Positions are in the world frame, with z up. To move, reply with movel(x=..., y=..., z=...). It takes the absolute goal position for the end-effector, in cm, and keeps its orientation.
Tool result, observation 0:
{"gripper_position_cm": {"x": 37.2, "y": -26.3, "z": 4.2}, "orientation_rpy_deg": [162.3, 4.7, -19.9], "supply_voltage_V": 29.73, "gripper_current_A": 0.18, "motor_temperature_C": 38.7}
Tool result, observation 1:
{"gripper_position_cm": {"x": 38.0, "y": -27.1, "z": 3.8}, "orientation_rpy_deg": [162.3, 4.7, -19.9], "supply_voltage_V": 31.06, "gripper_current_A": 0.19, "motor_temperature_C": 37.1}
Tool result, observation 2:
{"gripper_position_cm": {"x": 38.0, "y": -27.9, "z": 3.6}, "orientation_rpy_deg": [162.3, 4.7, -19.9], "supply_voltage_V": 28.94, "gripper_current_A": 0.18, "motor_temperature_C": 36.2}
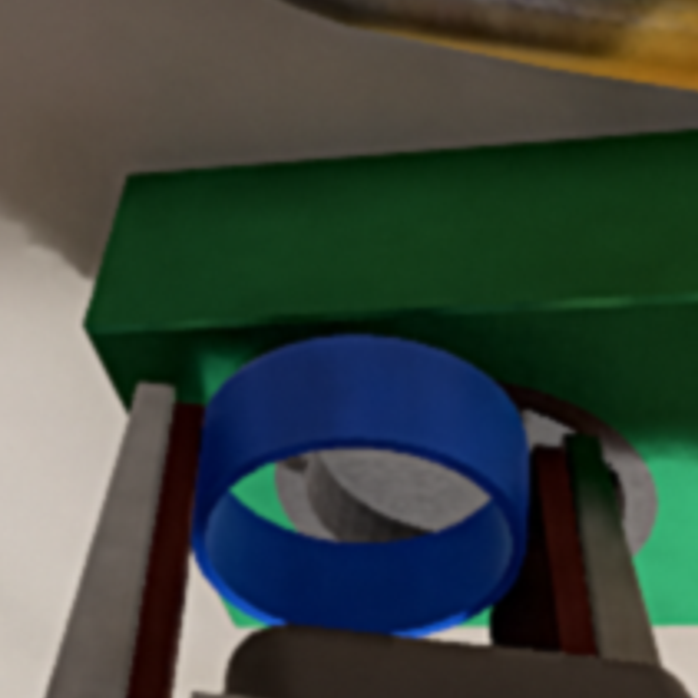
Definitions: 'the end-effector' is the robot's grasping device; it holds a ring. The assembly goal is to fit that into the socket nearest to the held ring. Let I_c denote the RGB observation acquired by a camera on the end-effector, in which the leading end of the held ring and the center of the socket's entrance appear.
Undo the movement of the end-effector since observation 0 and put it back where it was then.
movel(x=37.2, y=-26.3, z=4.2)

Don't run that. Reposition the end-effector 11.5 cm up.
movel(x=38.0, y=-27.9, z=15.1)

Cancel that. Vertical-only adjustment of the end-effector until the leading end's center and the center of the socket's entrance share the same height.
movel(x=38.0, y=-27.9, z=2.8)
